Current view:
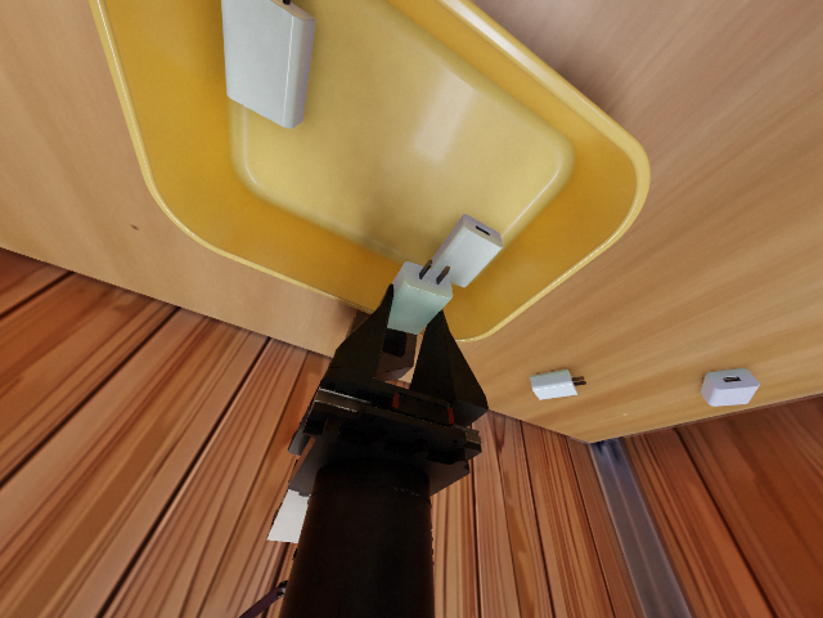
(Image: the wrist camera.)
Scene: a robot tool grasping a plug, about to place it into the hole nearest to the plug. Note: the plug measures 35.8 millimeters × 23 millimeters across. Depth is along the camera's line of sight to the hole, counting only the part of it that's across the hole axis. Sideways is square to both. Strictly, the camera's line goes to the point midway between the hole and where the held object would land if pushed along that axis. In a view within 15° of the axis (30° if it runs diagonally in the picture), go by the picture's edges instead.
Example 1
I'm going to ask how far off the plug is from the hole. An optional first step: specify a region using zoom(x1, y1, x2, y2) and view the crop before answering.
zoom(290, 250, 470, 430)
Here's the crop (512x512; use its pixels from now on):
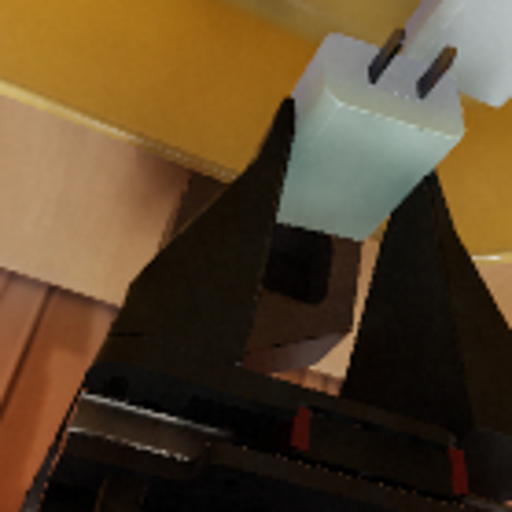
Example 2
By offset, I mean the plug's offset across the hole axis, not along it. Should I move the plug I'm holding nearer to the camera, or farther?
I should move it farther.
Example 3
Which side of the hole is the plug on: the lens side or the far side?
the lens side
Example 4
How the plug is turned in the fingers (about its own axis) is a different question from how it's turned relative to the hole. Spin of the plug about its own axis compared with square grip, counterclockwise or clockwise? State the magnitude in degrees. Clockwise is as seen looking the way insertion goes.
counterclockwise, 8°
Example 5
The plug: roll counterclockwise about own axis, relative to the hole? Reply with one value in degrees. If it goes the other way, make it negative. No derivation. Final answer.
10
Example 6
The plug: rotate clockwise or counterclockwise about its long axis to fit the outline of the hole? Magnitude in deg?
clockwise, 10°
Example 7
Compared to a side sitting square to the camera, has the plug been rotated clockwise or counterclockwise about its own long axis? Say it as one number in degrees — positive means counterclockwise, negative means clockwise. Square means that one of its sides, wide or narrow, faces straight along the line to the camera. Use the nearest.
30
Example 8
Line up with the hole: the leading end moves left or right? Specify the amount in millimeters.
right, 0.1 mm
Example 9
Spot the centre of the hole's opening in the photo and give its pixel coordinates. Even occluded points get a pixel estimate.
[271, 249]
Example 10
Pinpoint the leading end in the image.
[311, 195]
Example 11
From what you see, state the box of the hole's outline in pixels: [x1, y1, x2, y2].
[197, 191, 336, 310]
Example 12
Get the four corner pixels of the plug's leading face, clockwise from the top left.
[252, 146], [367, 177], [371, 244], [248, 215]
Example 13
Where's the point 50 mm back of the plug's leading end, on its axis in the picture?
[401, 78]
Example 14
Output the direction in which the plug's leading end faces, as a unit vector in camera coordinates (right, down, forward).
[-0.44, 0.56, 0.70]
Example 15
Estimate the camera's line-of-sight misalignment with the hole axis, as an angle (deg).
37°
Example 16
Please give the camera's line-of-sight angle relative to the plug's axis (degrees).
42°
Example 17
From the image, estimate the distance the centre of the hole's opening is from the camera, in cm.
23.4 cm
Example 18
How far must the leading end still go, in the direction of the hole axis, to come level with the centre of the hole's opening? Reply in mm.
37.2 mm
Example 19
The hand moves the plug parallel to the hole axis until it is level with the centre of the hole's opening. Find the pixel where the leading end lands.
[263, 259]
